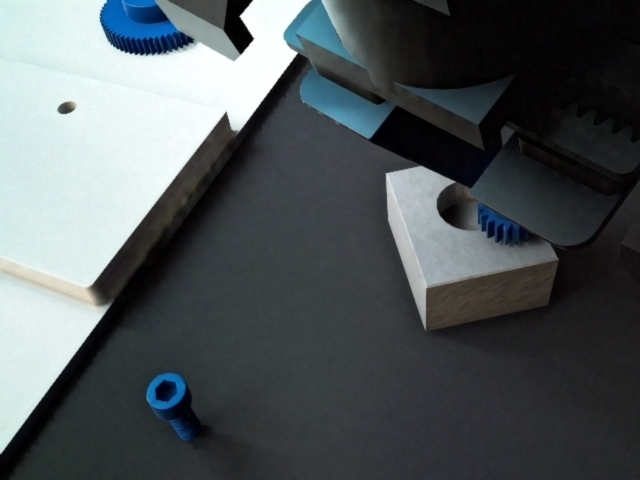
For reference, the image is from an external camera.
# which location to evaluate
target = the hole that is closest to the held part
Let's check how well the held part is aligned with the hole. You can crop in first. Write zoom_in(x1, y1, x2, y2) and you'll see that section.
zoom_in(300, 90, 590, 380)
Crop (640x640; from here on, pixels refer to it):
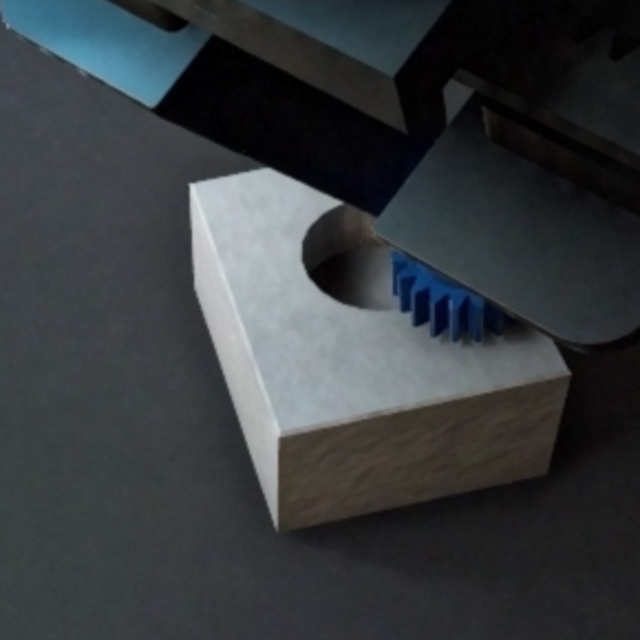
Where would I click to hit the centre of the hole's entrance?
(378, 252)
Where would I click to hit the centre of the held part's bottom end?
(464, 282)
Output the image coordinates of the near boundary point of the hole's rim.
(369, 310)
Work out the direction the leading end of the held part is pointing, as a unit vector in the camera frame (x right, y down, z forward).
[0.22, 0.51, 0.83]
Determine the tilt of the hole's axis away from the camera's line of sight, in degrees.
42°
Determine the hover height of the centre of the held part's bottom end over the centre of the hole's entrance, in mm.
4 mm
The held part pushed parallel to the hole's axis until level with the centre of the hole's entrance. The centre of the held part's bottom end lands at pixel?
(462, 296)
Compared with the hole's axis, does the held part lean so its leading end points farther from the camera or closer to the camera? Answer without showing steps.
Farther
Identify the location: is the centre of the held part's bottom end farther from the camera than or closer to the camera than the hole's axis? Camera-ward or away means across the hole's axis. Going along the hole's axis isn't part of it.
Closer
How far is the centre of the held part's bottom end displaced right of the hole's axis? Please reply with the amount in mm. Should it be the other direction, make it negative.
14
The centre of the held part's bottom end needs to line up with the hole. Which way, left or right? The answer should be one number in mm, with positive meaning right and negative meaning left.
-14
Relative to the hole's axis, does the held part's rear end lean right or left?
Left
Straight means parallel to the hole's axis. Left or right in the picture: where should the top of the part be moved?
Right
